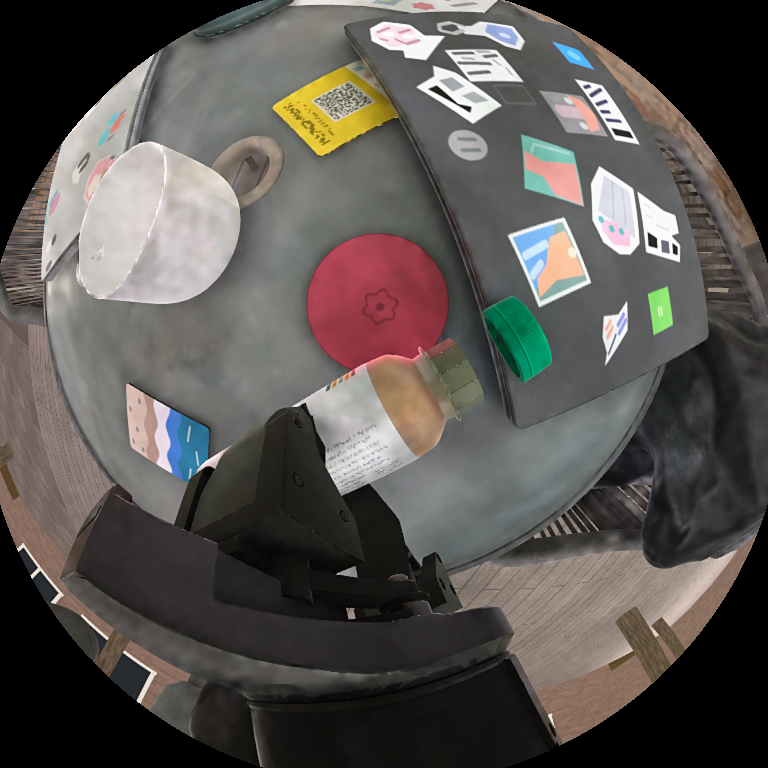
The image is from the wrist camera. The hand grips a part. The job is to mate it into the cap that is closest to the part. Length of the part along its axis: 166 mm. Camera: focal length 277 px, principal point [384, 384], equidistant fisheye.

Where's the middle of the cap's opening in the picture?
[502, 347]
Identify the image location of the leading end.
[465, 369]
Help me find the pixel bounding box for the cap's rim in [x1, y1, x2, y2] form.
[484, 317, 520, 377]
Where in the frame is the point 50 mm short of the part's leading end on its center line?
[376, 419]
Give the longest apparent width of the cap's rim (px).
69 px
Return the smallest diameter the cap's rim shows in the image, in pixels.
9 px
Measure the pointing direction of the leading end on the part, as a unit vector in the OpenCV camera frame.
[0.86, -0.49, -0.12]
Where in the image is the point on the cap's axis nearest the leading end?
[465, 369]
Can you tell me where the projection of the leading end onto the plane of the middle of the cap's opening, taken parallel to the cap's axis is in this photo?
[503, 347]
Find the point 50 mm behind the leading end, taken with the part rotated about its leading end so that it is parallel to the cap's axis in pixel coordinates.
[381, 417]
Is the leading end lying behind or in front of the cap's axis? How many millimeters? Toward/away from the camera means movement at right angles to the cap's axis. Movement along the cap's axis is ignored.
Can't tell exactly from this view: somewhere between 11.0 mm in front and 5.0 mm behind. I'd look again from closer, or from another side.
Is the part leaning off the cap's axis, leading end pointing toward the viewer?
no
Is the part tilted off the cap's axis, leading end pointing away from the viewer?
yes
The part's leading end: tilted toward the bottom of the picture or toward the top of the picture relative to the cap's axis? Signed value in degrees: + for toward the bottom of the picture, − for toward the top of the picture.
0
